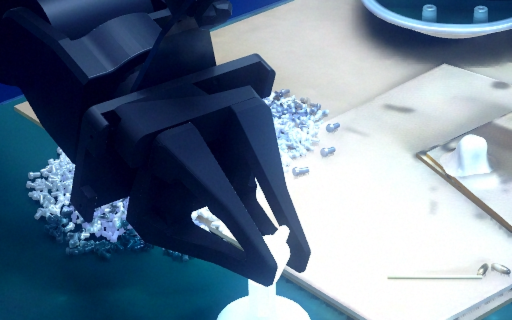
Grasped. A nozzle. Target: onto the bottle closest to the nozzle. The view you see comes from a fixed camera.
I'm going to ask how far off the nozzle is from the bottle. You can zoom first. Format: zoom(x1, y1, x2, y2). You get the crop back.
zoom(190, 150, 350, 310)
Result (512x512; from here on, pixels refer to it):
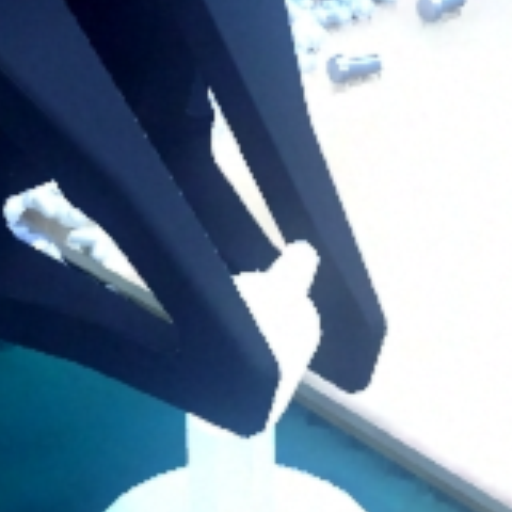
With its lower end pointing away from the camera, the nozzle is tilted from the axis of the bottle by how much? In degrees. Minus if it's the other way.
24.7
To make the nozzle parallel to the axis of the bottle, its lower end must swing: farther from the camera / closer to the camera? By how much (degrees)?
closer, 24.7°
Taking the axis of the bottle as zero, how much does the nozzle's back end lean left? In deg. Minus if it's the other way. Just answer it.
-18.9
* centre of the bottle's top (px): (230,412)
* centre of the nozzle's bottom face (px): (229,386)
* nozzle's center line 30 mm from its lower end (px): (297,277)
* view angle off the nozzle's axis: 36.7°
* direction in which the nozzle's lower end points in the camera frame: [-0.31, 0.56, 0.76]
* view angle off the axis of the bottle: 56.5°
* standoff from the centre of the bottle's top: 4 mm
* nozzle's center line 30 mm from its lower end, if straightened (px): (226,208)
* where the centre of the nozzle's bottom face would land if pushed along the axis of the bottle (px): (230,412)
